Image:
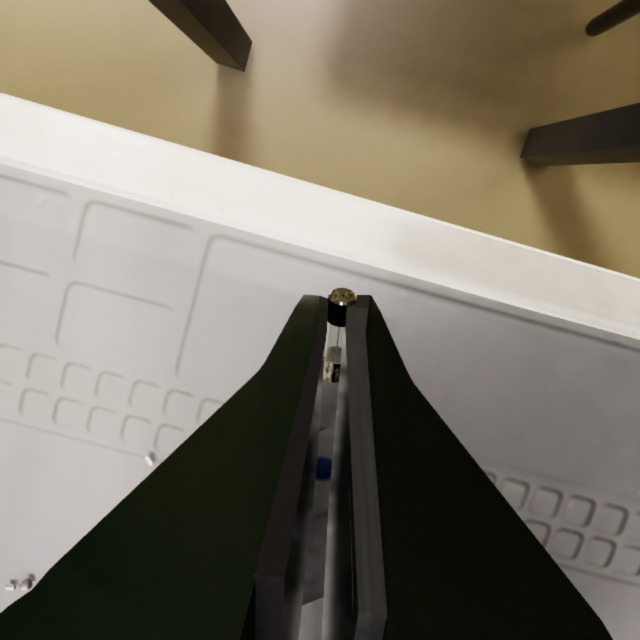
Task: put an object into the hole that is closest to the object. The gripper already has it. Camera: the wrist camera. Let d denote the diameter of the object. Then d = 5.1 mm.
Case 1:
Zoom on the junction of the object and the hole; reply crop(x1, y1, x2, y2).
crop(180, 250, 480, 550)
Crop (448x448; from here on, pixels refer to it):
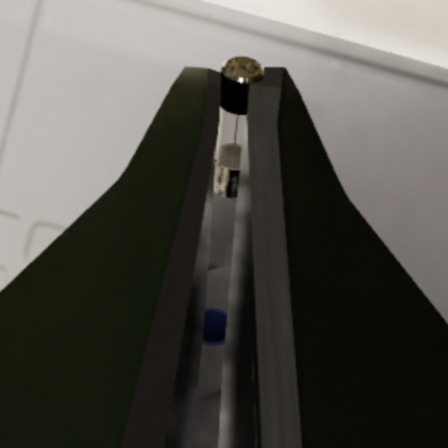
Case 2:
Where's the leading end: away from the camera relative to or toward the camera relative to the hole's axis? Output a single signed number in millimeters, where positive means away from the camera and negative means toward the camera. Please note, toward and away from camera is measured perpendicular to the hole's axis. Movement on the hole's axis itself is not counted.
0.0
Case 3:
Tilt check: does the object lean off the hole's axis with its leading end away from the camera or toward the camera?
away
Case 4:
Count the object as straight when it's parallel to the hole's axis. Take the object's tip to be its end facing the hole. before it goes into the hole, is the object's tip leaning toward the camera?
no
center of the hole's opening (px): [211, 326]
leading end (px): [229, 186]
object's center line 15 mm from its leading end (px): [239, 96]
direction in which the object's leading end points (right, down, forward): [-0.07, 0.78, 0.62]
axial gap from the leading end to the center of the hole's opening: 26.2 mm
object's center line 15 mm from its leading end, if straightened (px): [240, 90]
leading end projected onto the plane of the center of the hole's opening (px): [213, 326]
